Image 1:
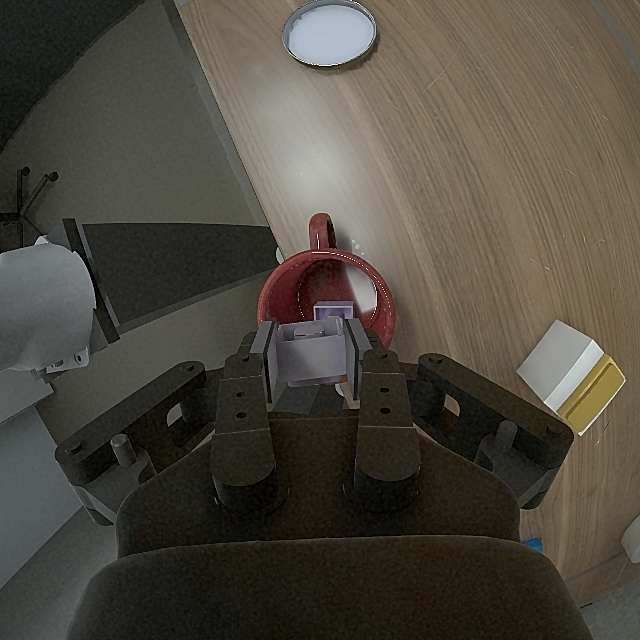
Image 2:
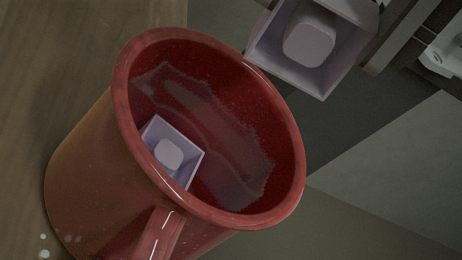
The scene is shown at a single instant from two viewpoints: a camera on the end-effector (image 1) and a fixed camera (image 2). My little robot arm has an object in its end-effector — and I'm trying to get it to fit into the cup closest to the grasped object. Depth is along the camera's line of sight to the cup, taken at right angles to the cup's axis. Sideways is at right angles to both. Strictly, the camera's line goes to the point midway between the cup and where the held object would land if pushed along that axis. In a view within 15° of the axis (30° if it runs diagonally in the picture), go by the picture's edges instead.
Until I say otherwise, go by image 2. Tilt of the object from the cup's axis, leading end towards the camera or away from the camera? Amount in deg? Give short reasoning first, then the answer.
If it were straight, the object would be seen about 60° from end-on
It's seen about 58° from end-on
Its rear end leans 60 - 58 = 2° towards the camera, so its leading end points away from the camera
=> 2° away

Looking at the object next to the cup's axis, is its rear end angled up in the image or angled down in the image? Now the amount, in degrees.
12° up

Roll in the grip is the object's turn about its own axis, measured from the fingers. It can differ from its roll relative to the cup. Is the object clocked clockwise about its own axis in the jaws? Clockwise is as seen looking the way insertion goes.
No

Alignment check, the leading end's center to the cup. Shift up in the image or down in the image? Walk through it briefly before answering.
Leading end at [286, 65], cup at [221, 118]
Gap along the axis ≈ 37.6 mm
Pushed straight in, it lands at [223, 119]
Its miss has a component of 2.4 px down in the image
Scale that way ≈ 2.53 px/mm
Offset = 2.4 / 2.53 = 0.9 mm
=> Up

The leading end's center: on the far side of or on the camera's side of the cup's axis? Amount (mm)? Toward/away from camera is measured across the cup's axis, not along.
0.6 mm to the far side
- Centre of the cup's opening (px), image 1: [324, 320]
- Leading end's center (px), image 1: [311, 338]
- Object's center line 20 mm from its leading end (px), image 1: [311, 350]
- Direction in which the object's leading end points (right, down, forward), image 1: [-0.04, -0.25, 0.97]
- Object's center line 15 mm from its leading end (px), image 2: [309, 33]
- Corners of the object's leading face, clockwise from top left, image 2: [251, 29], [326, 71], [323, 102], [242, 58]
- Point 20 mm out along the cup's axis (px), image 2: [252, 90]
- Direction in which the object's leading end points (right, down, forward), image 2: [-0.44, 0.62, 0.65]
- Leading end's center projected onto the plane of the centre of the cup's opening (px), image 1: [322, 320]
